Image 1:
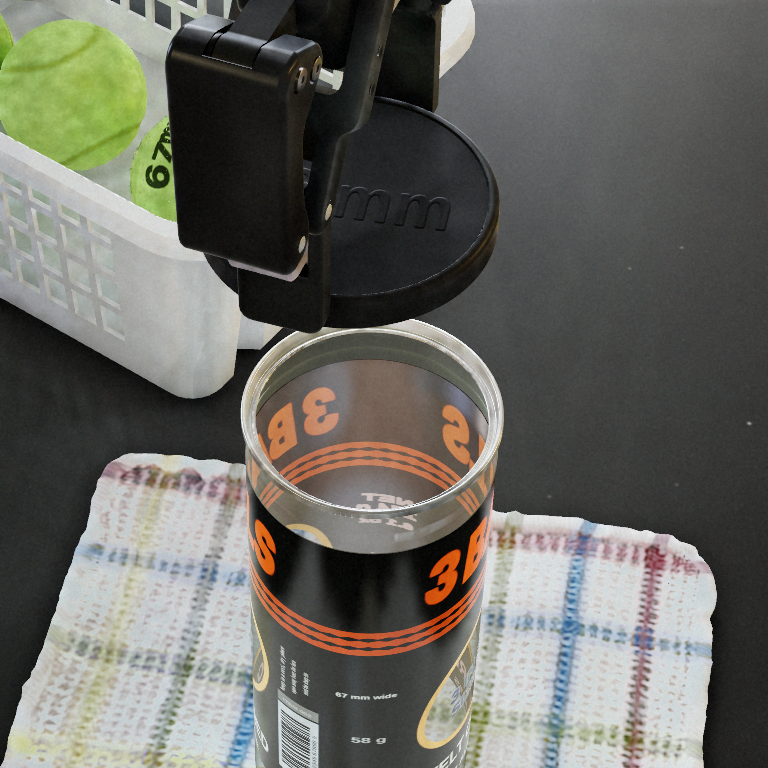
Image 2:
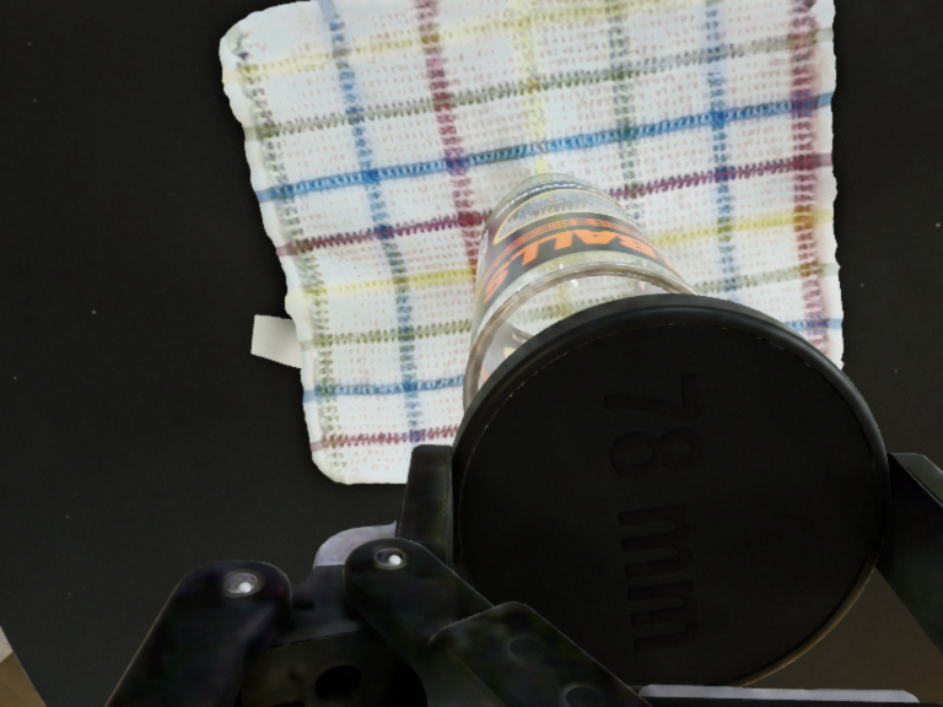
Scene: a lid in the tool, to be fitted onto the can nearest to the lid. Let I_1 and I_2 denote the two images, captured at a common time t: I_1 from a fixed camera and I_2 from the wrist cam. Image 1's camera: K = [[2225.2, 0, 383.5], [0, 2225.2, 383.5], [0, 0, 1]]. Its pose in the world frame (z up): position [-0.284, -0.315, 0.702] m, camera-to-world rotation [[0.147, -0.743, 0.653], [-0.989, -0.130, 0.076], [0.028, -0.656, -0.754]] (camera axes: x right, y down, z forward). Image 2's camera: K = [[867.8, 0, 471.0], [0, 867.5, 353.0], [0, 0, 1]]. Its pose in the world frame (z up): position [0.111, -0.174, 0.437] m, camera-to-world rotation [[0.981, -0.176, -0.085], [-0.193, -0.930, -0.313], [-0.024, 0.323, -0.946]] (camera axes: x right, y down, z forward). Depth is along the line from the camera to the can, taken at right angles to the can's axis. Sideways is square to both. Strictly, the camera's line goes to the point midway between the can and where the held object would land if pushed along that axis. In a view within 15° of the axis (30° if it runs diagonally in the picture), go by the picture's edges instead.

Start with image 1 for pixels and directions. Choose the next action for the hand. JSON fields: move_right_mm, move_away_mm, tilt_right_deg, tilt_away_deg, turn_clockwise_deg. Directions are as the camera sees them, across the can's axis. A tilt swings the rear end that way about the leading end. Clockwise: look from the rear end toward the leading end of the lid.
{"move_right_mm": 8.4, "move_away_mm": -4.1, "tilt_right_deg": 0, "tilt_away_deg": 0, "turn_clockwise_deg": 0}
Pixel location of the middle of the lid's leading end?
(347, 218)
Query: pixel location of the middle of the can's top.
(372, 409)
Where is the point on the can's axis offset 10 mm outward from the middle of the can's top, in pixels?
(373, 386)
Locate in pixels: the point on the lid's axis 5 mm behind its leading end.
(347, 204)
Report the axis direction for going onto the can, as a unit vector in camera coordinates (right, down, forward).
[-0.03, 0.66, 0.75]
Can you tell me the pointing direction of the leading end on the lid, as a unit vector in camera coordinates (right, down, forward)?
[-0.02, 0.66, 0.75]
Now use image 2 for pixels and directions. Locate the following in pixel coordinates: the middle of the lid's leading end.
(656, 497)
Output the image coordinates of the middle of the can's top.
(601, 400)
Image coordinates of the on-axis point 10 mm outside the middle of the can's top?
(606, 414)
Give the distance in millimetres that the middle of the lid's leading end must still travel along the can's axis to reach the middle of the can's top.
72 mm
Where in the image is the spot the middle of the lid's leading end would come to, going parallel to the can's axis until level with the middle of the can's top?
(608, 367)
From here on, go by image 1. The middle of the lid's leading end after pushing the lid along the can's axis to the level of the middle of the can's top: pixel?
(343, 397)
